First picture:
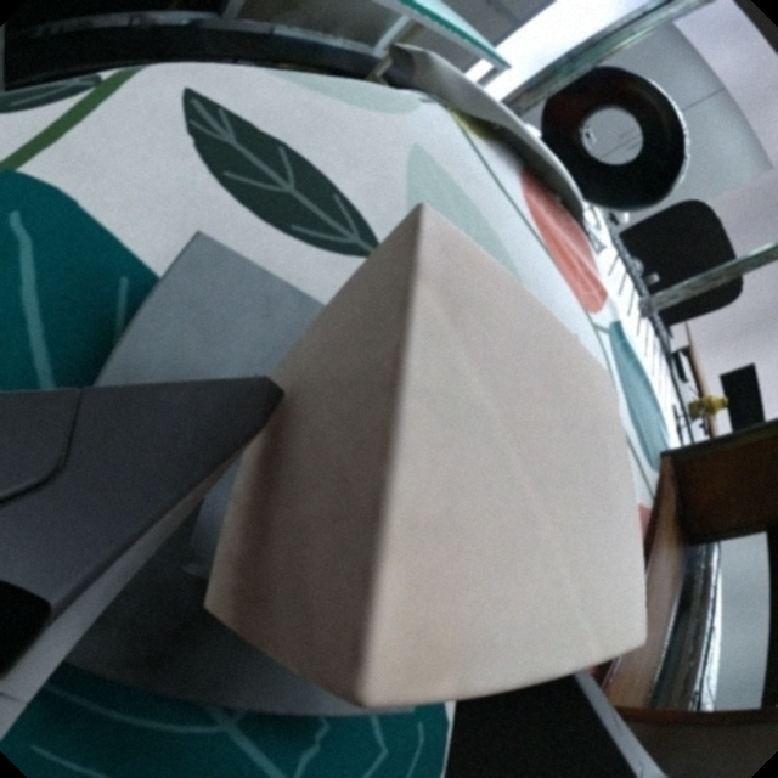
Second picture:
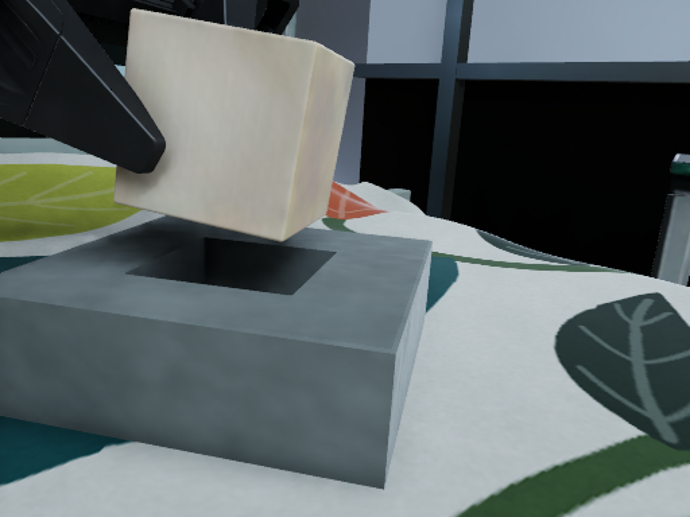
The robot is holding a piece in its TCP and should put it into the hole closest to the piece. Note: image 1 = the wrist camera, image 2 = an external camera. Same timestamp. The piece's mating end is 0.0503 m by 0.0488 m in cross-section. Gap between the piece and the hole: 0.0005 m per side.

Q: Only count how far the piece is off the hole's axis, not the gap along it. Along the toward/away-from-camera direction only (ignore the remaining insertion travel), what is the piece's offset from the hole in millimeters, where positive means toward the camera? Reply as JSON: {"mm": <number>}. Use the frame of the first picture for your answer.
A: {"mm": -0.8}
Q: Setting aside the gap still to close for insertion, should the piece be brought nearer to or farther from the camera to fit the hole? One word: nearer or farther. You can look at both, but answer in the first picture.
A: nearer
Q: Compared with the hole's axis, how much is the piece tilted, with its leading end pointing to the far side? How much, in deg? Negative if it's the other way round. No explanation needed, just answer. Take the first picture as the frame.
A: 0
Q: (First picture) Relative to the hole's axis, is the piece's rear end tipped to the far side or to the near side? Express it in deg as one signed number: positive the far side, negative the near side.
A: 0
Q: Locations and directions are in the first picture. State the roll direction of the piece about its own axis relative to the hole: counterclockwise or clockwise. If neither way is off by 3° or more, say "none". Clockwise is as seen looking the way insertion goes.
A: none
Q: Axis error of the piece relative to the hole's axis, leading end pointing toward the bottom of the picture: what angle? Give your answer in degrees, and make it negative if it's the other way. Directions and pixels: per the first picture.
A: +7
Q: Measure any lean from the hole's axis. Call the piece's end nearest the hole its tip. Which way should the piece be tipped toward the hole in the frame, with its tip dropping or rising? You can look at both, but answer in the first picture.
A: rising
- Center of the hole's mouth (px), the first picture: (308, 505)
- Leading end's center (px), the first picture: (344, 519)
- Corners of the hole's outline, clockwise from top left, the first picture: (253, 373), (405, 449), (367, 618), (181, 573)
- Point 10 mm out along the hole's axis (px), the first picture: (326, 504)
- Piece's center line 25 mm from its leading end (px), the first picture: (423, 499)
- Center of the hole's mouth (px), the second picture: (241, 261)
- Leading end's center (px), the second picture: (231, 210)
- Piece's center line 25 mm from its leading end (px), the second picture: (242, 128)
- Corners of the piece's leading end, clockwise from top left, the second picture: (112, 203), (191, 185), (326, 215), (285, 243)
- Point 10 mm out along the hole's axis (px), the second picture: (241, 231)
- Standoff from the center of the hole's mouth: 16.7 mm
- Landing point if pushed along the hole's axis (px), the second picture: (231, 262)
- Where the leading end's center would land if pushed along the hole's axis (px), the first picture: (311, 517)
